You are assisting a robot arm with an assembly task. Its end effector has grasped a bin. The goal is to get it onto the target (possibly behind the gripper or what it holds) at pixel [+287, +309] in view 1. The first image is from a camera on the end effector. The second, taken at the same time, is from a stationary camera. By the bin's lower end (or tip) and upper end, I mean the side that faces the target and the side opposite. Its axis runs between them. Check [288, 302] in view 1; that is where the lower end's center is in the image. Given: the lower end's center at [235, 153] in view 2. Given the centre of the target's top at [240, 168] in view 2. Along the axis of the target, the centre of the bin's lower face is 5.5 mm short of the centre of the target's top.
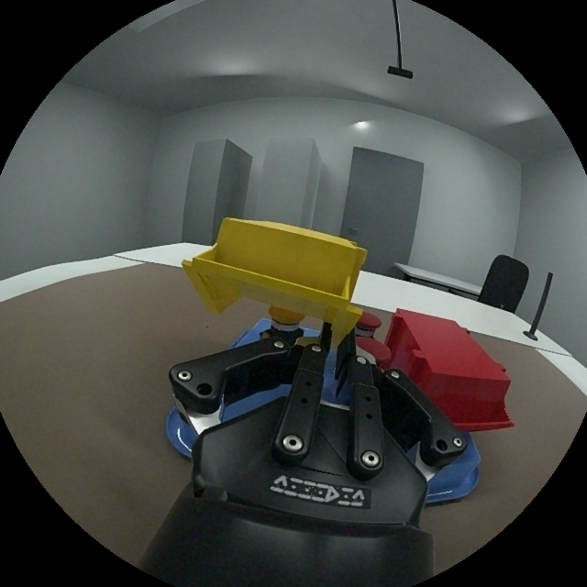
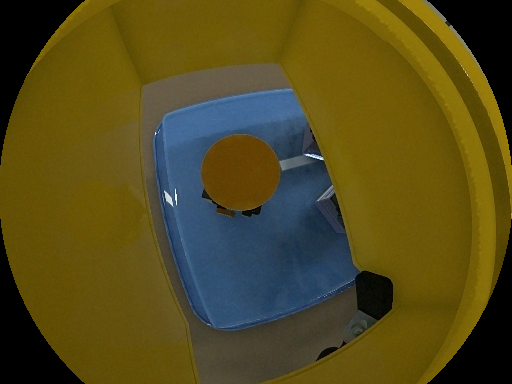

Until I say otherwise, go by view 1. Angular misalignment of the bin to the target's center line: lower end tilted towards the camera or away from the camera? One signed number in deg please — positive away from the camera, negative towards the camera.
1
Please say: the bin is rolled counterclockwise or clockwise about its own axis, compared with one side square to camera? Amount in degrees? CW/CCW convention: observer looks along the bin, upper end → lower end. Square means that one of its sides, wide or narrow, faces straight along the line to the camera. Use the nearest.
clockwise, 8°
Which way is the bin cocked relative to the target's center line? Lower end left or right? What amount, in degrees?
left, 4°
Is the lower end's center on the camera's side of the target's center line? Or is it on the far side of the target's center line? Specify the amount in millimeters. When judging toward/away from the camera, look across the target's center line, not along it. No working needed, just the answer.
far side, 6.1 mm
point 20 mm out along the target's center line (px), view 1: [290, 291]
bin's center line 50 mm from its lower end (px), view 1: [298, 256]
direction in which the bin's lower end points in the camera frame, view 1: [-0.22, 0.92, 0.32]
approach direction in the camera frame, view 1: [-0.15, 0.94, 0.31]
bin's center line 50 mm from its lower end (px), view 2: [251, 63]
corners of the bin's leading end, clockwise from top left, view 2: [128, 80], [286, 54], [367, 256], [168, 328]
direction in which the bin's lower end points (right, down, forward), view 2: [-0.17, 0.18, 0.97]
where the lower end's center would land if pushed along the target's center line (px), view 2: [235, 157]
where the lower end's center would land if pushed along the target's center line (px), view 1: [287, 306]
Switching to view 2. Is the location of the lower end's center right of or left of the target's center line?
left
